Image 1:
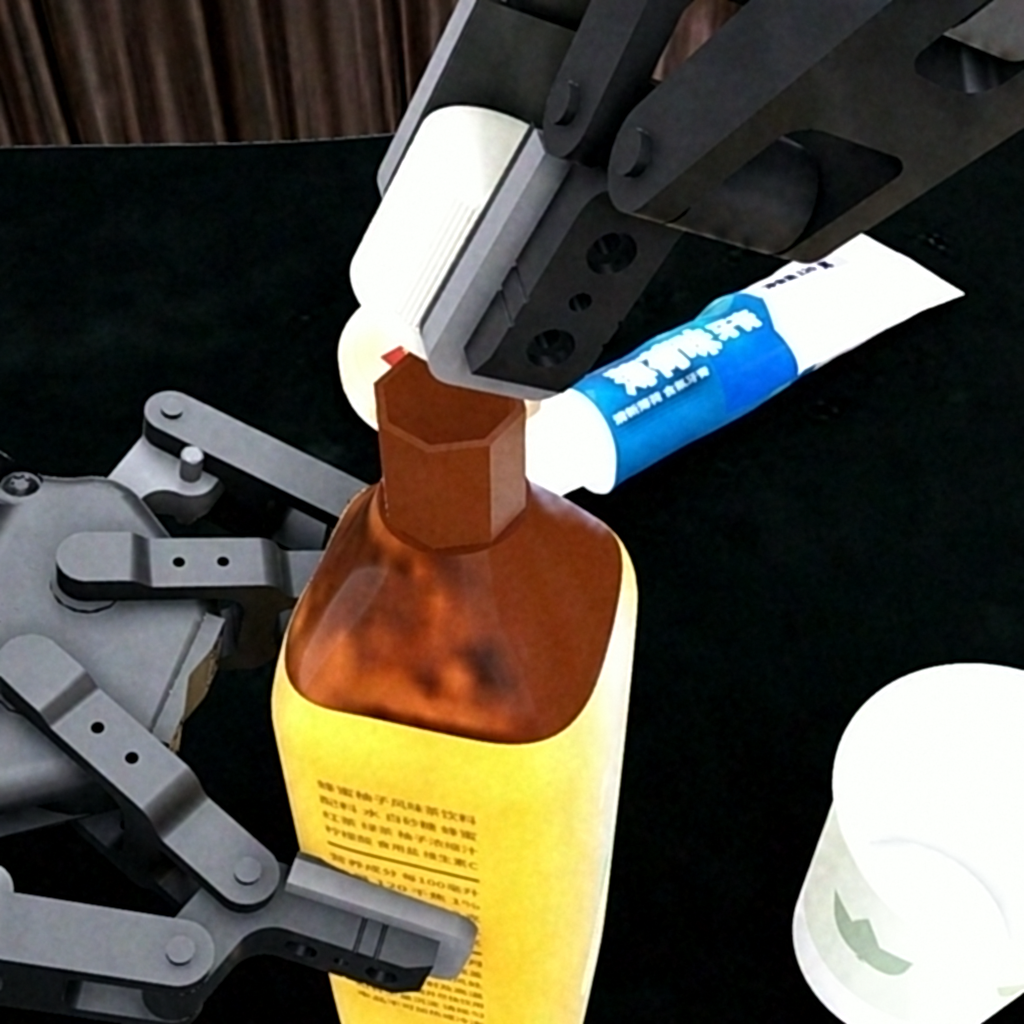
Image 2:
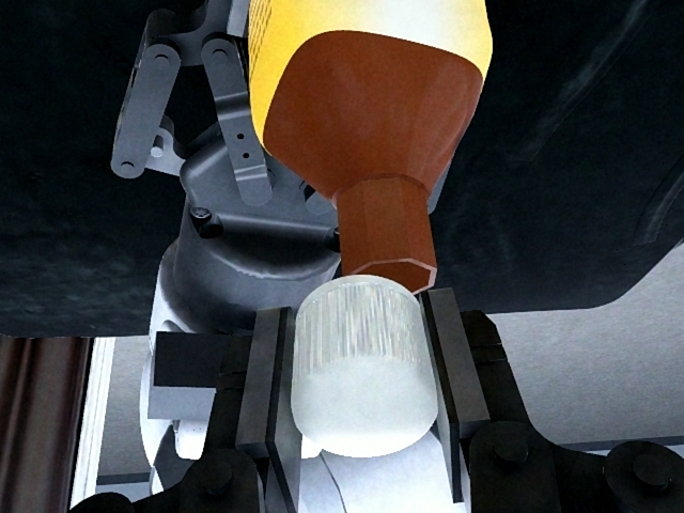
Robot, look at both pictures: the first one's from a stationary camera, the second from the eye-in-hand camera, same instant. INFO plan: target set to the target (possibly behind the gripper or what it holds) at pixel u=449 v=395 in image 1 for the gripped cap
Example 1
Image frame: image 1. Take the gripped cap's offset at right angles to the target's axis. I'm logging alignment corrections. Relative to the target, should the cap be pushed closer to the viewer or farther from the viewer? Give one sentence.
It should be pushed closer to the viewer.
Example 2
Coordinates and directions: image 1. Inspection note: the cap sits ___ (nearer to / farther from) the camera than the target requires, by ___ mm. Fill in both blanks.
Farther from, 8 mm
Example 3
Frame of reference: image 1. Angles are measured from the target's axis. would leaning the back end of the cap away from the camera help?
no
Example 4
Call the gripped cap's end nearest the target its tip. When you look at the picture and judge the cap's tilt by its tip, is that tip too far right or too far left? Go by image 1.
The tip is too far left.
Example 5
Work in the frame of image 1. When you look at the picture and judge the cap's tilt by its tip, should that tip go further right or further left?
The tip should go further right.
